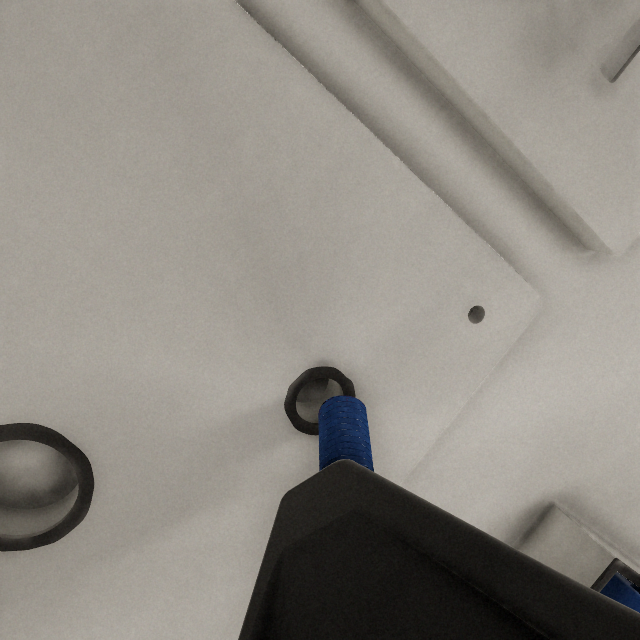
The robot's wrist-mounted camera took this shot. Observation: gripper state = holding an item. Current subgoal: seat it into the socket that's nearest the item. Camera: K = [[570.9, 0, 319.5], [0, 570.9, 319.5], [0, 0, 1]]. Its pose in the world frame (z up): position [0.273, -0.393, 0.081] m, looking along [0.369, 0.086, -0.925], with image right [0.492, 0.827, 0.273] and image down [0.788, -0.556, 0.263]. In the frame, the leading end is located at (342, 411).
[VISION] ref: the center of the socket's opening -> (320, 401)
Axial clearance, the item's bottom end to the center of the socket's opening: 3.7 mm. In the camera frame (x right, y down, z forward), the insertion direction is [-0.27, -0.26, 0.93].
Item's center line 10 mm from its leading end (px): (345, 454)
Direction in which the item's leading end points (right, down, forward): [-0.01, -0.52, 0.85]
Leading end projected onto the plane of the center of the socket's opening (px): (335, 403)
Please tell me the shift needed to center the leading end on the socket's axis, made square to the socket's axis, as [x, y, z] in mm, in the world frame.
[-1.8, -2.0, 0.0]
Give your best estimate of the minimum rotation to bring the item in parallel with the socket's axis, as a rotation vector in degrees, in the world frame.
[-21, -6, 0]
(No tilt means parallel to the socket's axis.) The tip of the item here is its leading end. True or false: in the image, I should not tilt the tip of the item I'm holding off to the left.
False
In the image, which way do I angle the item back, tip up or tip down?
Tip down
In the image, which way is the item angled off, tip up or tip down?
Tip up
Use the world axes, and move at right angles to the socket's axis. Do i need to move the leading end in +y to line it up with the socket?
No
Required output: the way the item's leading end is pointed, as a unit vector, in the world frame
[-0.10, 0.35, -0.93]
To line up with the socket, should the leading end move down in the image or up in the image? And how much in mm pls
Up, 0.5 mm
